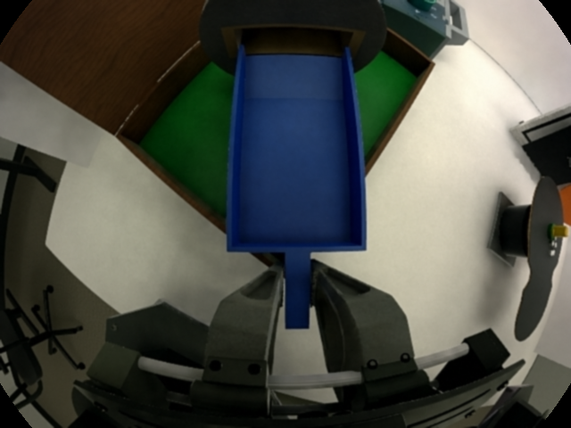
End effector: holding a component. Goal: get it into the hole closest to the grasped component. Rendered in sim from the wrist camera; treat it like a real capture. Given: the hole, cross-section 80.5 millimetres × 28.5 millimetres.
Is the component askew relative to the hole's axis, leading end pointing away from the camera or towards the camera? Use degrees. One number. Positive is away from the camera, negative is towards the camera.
0.6

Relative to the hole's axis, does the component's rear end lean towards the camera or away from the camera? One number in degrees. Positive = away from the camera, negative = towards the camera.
-0.6

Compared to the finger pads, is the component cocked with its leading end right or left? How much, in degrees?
0.2 deg right

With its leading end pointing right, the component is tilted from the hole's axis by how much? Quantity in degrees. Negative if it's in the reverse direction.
0.7

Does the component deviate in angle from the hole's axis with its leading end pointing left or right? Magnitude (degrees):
0.7 deg right

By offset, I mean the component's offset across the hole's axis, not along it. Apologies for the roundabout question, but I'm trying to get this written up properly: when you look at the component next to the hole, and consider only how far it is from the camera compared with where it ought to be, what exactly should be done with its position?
Move it closer to the camera

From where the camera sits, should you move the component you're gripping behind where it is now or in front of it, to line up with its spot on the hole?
In front
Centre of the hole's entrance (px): (293, 40)
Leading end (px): (294, 54)
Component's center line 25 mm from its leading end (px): (294, 79)
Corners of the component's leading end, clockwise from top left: (239, 44), (349, 47), (341, 67), (244, 66)
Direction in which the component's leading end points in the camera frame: [0.00, -1.00, 0.05]
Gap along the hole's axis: 3.2 mm
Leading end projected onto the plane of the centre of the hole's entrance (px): (293, 51)
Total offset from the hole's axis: 12.3 mm
